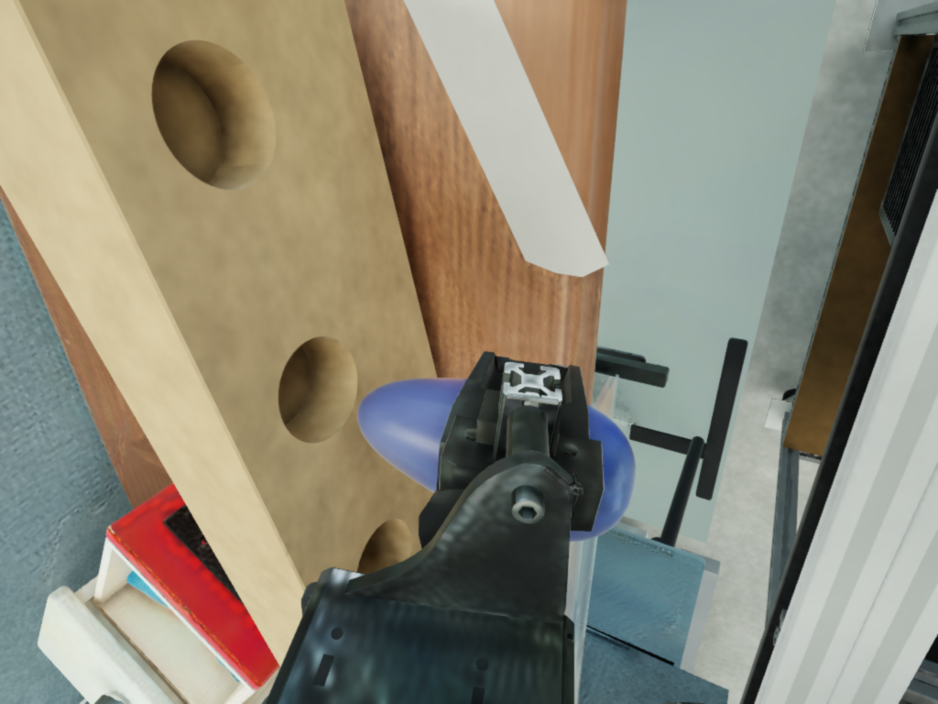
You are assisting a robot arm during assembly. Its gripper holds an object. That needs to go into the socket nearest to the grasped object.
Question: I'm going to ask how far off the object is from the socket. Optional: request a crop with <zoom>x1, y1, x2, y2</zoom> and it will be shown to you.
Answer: <zoom>150, 130, 700, 680</zoom>
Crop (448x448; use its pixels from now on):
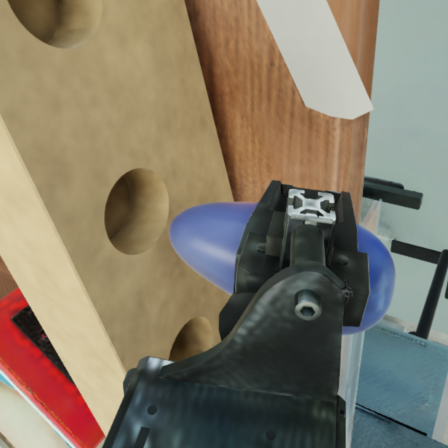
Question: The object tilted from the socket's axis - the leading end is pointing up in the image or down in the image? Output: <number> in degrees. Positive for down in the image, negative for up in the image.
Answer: -6.2
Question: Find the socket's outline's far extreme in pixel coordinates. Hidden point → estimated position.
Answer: [167, 216]
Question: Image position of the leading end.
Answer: [171, 226]
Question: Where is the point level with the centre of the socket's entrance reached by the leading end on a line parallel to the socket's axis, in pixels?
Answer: [142, 220]
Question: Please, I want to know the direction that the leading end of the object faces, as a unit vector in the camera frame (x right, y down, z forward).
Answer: [-0.92, -0.23, 0.31]
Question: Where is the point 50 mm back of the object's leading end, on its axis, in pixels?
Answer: [300, 265]
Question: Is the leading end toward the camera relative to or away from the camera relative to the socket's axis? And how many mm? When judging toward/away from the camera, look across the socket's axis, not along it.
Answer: away, 2 mm
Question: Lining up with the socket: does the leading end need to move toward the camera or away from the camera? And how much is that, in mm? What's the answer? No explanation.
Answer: toward, 2 mm
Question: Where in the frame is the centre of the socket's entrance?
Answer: [139, 211]
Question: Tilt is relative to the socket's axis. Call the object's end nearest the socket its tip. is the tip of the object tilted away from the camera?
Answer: no
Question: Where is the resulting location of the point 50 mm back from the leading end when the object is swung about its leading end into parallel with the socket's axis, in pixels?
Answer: [294, 248]
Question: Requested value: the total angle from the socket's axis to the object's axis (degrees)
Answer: 13.6 degrees
